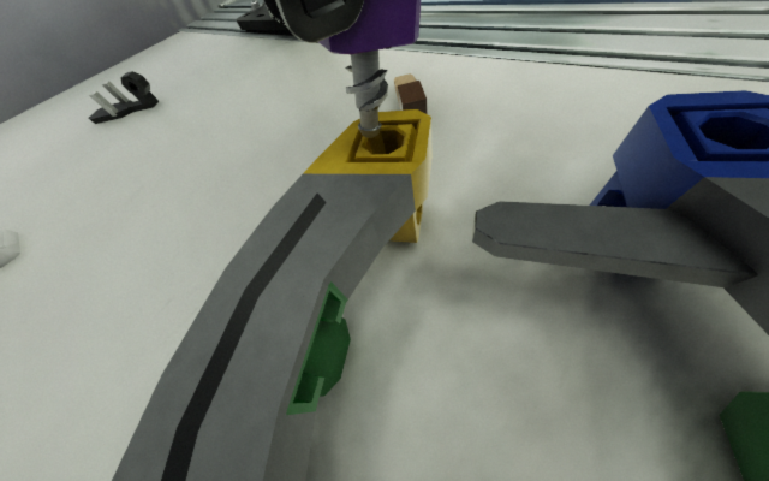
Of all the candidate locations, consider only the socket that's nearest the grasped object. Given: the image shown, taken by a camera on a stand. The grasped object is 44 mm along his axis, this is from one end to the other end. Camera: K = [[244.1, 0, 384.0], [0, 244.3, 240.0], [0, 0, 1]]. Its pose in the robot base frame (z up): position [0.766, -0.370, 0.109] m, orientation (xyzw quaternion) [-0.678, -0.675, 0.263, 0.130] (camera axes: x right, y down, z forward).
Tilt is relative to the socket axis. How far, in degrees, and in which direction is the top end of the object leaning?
9.9° to the right
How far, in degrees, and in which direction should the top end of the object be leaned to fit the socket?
9.9° to the left
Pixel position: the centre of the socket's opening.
(384, 140)
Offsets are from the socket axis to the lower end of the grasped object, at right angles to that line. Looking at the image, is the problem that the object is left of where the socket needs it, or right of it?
It's left of it.
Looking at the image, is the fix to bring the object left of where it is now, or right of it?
The fix is to bring it right.
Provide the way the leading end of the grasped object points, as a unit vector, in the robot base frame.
[0.12, -0.15, -0.98]
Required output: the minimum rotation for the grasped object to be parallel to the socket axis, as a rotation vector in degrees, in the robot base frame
[9, 7, 0]
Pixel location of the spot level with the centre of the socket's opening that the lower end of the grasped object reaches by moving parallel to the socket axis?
(372, 140)
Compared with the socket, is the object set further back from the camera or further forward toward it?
Further back
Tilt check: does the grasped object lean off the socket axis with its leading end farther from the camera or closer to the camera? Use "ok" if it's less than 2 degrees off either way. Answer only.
closer
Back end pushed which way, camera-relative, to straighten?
Toward the camera.
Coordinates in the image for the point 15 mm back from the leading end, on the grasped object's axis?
(366, 78)
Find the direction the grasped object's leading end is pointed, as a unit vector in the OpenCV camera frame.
[0.02, 0.63, 0.78]
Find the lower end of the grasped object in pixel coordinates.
(370, 134)
